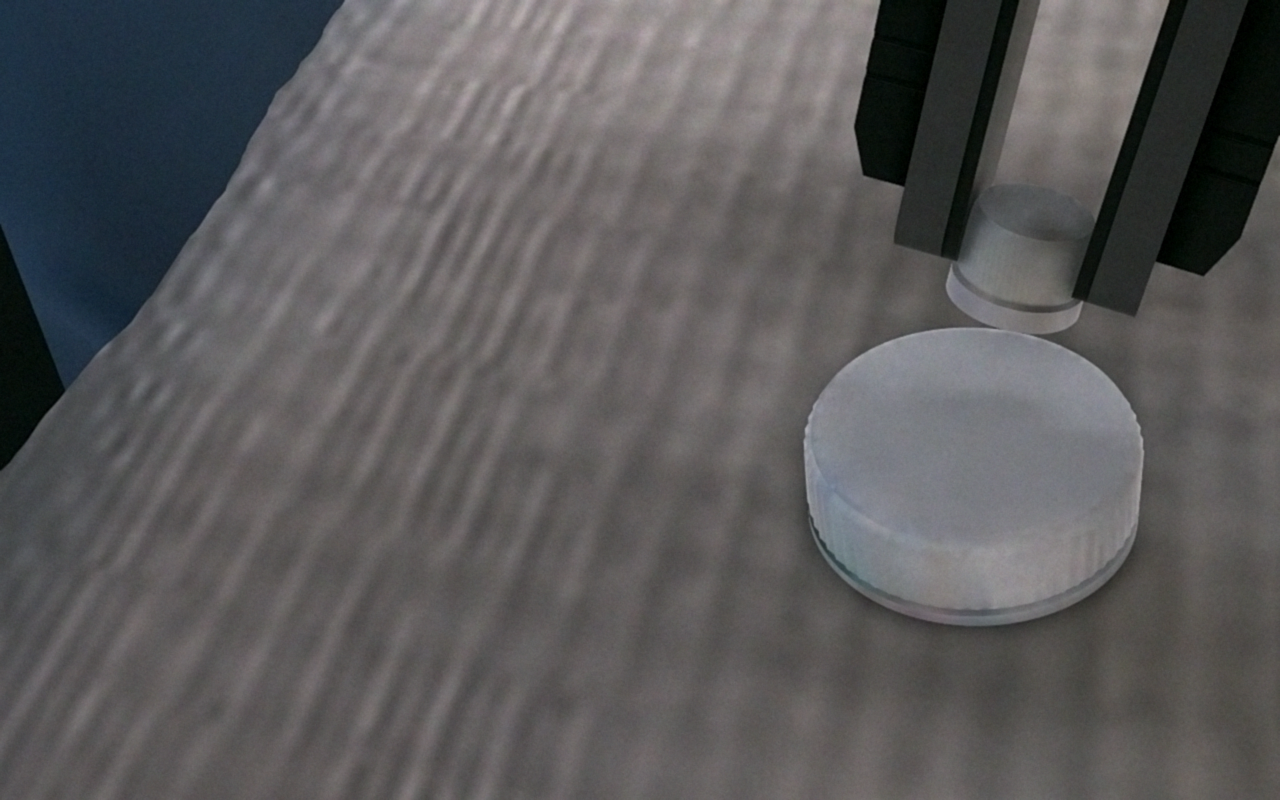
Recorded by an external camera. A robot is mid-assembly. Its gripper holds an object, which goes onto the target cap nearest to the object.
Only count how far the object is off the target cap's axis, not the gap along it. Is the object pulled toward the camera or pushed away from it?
pulled

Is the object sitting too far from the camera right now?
No

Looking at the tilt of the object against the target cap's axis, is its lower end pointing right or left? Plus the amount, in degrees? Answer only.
11 deg left

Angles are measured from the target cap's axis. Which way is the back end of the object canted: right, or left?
It's canted right.

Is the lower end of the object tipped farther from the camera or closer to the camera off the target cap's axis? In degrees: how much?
8 deg closer

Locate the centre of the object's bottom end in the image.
[1012, 297]

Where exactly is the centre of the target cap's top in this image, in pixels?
[971, 426]

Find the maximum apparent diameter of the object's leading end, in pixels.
136

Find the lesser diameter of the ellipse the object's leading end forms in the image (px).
65

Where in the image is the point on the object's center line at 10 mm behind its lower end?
[1035, 215]

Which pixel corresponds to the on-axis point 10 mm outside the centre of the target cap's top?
[973, 359]

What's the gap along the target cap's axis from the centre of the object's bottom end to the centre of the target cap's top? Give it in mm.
21.0 mm

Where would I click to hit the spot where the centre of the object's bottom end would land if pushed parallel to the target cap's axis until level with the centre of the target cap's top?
[1006, 443]
